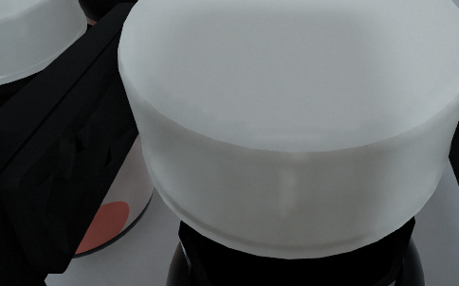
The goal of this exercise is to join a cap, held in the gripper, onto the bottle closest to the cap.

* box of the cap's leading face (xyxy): [145, 28, 447, 258]
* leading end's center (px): (300, 112)
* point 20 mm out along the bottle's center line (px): (299, 126)
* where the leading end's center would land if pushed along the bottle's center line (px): (299, 178)
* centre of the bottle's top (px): (298, 200)

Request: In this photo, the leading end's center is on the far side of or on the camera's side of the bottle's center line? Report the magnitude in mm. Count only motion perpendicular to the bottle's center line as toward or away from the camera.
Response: far side, 5 mm
